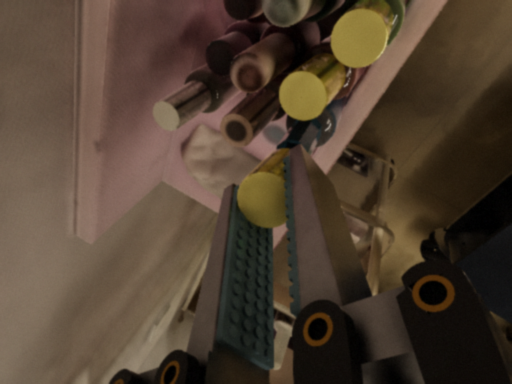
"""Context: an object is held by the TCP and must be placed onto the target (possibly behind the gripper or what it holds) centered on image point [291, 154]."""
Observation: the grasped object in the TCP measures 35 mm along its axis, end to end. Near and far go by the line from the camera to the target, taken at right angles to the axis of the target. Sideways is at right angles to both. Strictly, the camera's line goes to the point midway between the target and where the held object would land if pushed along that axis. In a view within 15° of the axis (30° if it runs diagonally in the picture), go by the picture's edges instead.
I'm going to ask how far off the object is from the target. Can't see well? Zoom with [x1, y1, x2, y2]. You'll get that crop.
[230, 110, 370, 250]
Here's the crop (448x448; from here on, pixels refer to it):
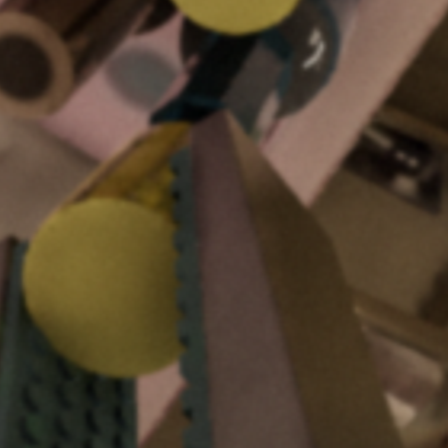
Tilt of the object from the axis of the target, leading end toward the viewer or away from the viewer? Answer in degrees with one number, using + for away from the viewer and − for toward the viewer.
14
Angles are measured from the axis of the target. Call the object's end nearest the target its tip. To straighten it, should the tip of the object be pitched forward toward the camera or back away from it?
The tip should be pitched forward toward the camera.
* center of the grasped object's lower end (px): [179, 198]
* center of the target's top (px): [197, 143]
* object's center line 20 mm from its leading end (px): [145, 245]
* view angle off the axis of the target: 31°
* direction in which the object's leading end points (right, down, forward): [0.28, -0.33, 0.90]
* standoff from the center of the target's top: 17 mm
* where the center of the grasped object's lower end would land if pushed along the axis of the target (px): [213, 140]
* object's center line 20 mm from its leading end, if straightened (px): [132, 279]
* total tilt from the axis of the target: 14°
